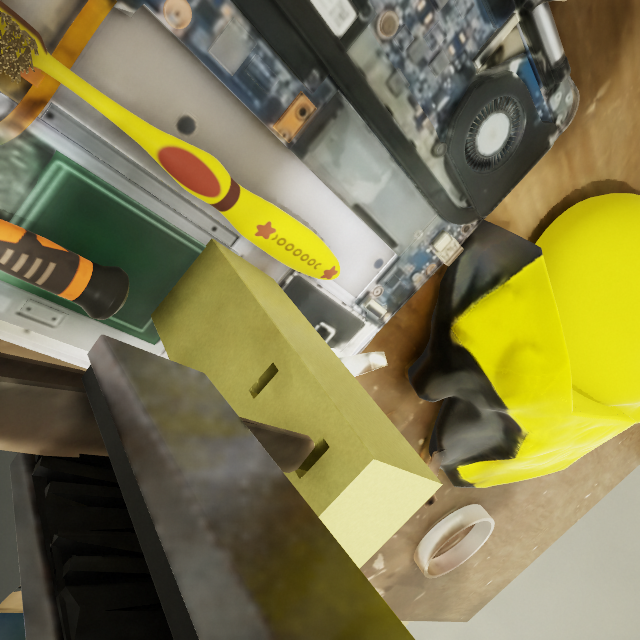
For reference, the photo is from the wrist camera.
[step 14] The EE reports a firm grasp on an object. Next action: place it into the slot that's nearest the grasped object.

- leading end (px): [303, 455]
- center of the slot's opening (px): [310, 457]
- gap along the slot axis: 3.7 mm
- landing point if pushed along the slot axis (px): [312, 458]

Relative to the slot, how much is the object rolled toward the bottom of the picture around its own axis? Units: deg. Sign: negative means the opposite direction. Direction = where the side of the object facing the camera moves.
-5

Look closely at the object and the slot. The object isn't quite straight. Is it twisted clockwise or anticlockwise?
anticlockwise

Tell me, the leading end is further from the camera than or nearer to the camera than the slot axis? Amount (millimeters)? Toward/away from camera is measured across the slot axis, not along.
nearer, 0.6 mm

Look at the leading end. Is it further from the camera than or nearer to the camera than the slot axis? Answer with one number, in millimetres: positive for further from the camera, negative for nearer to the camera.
-0.6

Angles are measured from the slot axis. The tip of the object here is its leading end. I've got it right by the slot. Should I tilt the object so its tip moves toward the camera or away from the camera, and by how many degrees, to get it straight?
Tip toward the camera, 7°

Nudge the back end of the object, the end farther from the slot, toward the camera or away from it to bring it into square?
Away from it

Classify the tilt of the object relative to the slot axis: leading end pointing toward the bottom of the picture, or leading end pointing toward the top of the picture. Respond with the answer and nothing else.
up

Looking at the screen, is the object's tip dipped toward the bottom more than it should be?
No

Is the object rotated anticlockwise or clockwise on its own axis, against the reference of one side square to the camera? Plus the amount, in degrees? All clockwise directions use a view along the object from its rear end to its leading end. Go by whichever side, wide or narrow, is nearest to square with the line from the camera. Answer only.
clockwise, 34°
